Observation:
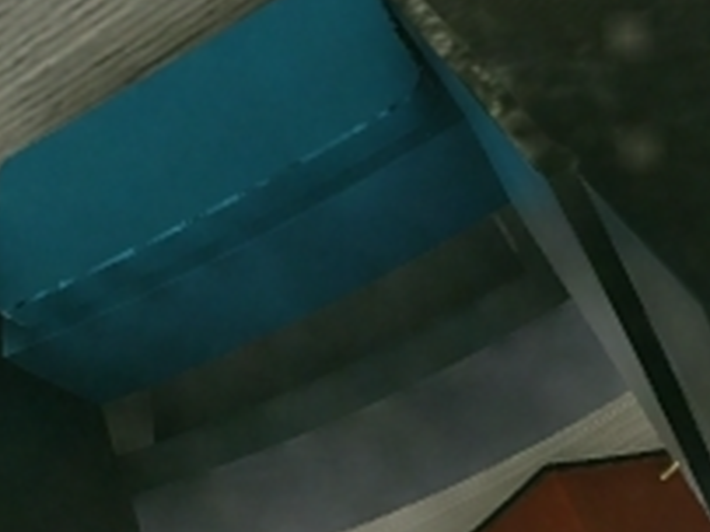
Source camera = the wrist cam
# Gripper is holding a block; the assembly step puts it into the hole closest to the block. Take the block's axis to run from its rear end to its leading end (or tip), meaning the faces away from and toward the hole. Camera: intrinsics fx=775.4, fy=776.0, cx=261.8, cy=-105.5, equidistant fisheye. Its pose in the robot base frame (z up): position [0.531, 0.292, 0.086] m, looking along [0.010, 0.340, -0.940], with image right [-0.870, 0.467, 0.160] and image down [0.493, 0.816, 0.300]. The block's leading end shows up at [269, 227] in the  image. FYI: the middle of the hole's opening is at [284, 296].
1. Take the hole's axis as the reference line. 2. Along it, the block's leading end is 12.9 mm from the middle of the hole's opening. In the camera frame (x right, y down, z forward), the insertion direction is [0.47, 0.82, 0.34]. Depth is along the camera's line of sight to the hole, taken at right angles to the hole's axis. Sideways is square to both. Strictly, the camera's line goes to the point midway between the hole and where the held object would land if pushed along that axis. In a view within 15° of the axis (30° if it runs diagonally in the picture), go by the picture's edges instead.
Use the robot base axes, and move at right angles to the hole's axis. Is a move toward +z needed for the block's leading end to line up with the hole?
Yes

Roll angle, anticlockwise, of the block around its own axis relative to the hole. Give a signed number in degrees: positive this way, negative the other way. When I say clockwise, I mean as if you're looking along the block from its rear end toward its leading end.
-1

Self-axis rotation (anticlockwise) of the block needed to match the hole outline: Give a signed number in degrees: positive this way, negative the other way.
+1

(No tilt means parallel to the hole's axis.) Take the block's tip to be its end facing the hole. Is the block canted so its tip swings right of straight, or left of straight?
Right

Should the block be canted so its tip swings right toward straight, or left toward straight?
Left

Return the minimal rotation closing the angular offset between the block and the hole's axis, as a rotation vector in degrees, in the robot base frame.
[10, 0, -3]

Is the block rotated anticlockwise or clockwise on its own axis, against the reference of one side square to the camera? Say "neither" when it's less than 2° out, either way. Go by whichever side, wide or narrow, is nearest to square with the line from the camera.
Clockwise

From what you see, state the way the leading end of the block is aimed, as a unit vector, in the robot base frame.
[-0.06, 0.98, -0.18]

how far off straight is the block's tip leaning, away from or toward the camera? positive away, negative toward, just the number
+9°

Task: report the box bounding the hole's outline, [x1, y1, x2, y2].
[101, 128, 531, 460]

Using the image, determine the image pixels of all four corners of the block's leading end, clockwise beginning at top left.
[80, 236], [425, 42], [524, 194], [98, 407]

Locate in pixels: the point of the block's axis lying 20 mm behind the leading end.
[191, 154]

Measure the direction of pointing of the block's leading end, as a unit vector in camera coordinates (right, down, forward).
[0.48, 0.72, 0.50]

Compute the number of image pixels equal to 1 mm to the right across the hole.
6.7

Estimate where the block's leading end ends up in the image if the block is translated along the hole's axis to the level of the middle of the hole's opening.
[309, 277]

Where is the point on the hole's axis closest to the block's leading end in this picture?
[242, 246]
